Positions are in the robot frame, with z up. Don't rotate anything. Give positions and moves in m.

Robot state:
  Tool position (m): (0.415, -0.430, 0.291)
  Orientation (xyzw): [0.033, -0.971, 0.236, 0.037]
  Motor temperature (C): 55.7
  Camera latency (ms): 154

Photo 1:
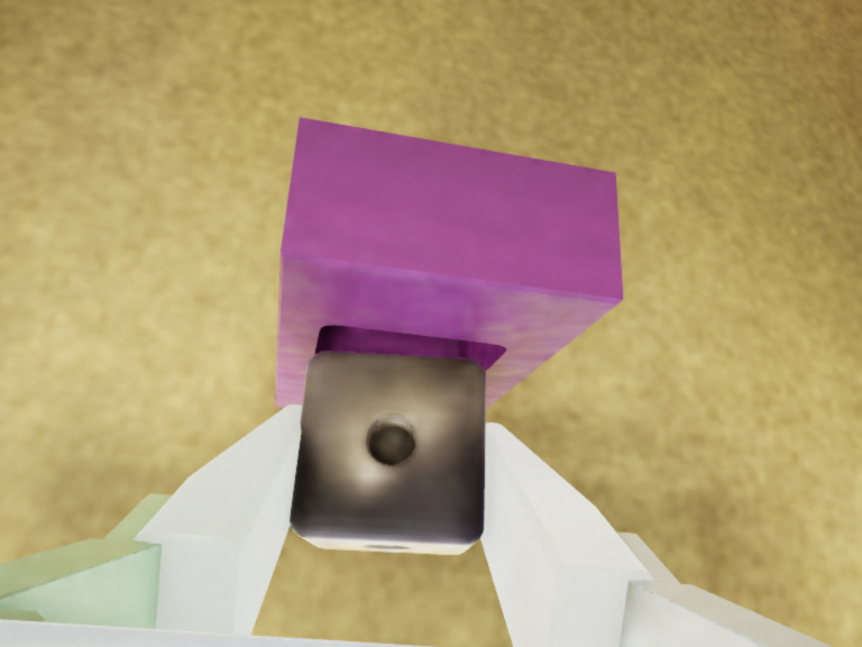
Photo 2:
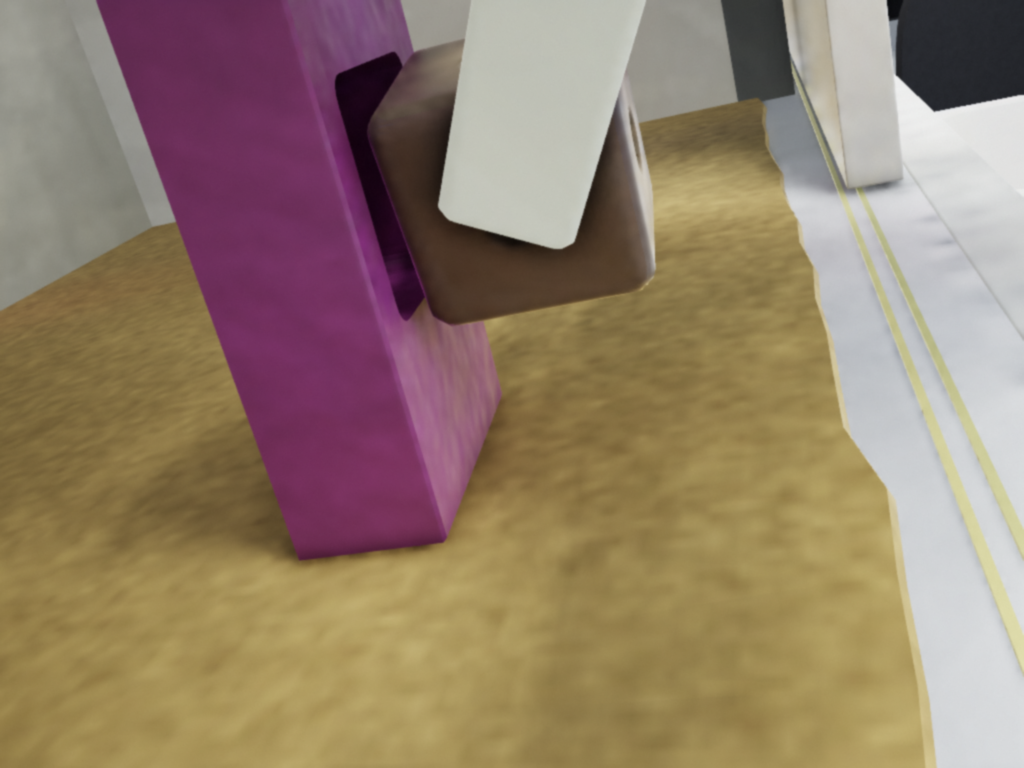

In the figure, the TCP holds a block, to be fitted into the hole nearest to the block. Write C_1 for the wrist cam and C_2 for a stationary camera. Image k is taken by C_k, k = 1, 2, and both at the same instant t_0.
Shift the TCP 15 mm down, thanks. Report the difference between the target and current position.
(0.000, 0.000, -0.015)
